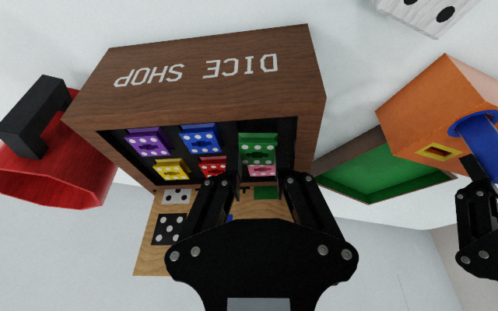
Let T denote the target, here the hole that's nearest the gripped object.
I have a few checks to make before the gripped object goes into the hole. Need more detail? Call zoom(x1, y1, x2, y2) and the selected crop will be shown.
zoom(220, 100, 320, 200)
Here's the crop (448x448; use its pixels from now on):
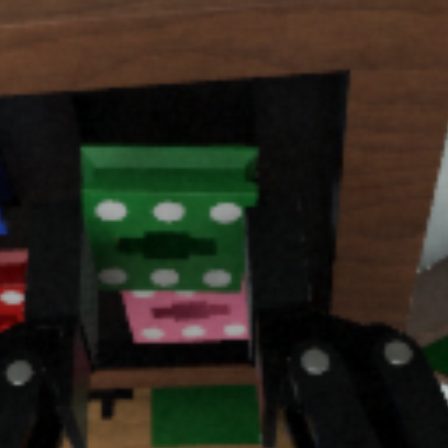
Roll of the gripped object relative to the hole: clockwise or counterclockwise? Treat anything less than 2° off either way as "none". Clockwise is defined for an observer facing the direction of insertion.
clockwise
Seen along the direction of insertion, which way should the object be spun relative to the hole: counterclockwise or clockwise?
It should be spun counterclockwise.
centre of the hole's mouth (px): [169, 146]
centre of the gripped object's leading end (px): [166, 190]
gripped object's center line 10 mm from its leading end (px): [166, 241]
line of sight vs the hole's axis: 50°
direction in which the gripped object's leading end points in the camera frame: [0.02, -0.80, 0.60]
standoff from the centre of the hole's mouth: 0.9 cm
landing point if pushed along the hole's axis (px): [166, 146]
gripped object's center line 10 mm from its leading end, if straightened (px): [166, 243]
